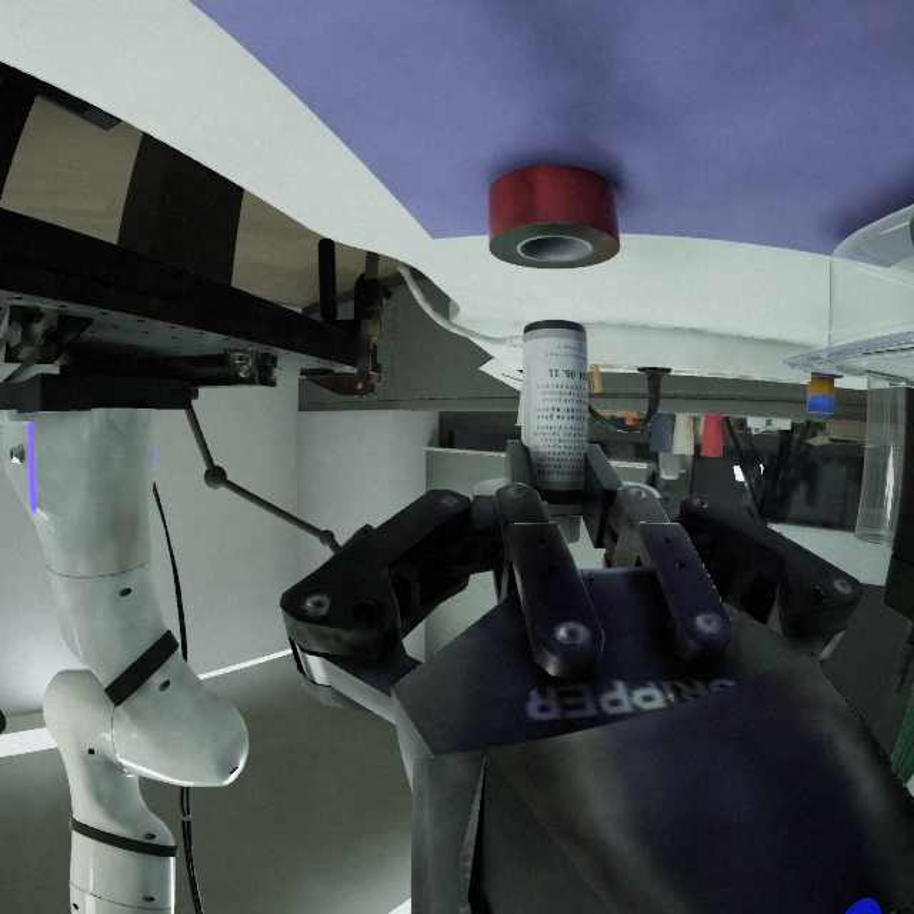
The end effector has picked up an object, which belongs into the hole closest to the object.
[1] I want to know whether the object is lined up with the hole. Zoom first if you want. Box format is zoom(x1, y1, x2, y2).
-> zoom(360, 100, 850, 590)
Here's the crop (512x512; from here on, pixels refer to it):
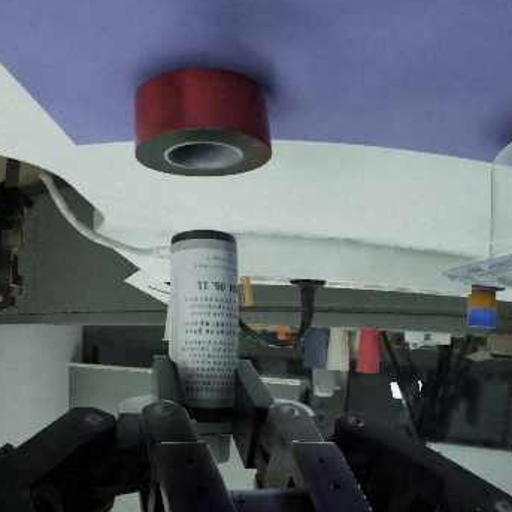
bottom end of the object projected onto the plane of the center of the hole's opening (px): (202, 151)
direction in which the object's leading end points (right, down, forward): [0.03, -1.00, -0.01]
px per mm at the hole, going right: 2.7
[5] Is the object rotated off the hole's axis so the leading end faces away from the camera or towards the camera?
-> away
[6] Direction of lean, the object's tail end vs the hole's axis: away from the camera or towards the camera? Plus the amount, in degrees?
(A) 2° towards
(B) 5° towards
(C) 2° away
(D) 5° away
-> B
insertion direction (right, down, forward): [0.02, -1.00, -0.09]
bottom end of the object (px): (203, 237)
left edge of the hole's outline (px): (168, 156)
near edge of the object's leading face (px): (203, 228)
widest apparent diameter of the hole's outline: 71 px
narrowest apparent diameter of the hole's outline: 25 px
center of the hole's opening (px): (203, 156)
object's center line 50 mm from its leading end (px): (202, 379)
